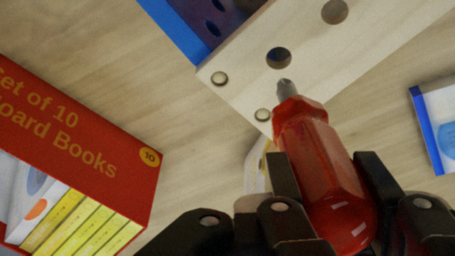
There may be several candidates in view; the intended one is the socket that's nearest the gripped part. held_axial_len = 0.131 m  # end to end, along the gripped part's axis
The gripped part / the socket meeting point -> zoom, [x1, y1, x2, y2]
[240, 0, 370, 130]
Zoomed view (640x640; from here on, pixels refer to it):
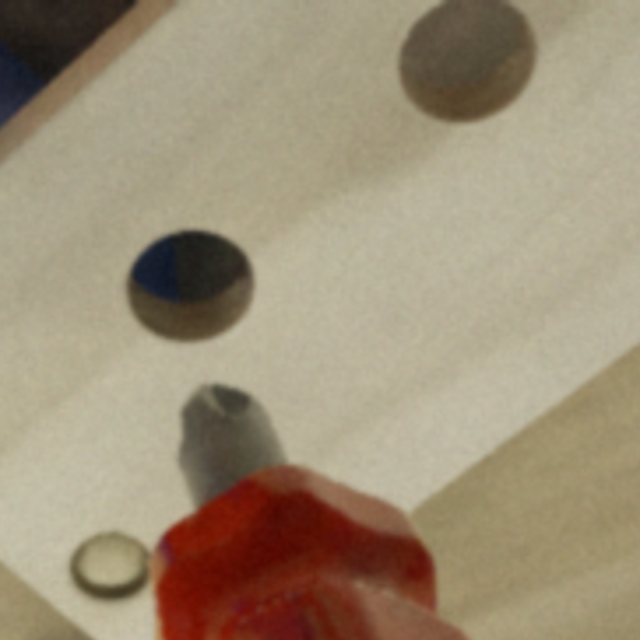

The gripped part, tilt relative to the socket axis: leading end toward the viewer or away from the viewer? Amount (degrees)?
12° away

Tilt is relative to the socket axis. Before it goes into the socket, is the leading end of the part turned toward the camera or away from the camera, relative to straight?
away

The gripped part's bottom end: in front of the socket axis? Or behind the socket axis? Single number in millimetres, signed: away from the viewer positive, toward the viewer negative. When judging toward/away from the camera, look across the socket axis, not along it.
-2.3

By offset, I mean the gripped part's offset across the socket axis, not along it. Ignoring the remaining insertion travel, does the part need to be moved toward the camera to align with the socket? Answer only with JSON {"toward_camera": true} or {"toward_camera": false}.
{"toward_camera": false}

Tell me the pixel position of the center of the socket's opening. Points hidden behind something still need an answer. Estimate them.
(191, 287)

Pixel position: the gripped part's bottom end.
(208, 400)

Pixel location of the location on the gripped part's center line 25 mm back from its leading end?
(240, 483)

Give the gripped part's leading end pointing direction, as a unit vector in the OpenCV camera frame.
[-0.02, -0.41, 0.91]

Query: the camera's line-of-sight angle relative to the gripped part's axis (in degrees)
21

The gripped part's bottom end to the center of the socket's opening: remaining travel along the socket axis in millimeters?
29.1 mm

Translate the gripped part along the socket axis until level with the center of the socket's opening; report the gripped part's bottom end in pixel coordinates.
(195, 269)

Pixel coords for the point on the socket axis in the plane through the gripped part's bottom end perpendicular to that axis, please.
(203, 418)

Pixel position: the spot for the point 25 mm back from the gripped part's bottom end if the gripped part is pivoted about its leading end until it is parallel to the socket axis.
(222, 531)
